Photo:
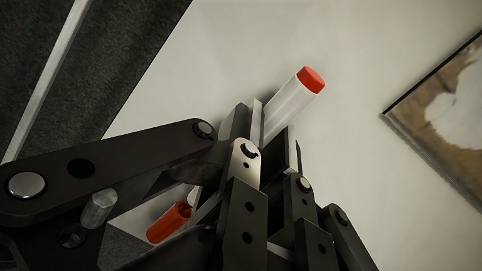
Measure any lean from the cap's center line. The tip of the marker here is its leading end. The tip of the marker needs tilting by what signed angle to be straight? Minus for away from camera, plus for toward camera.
+12°

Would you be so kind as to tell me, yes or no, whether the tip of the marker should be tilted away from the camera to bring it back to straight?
No
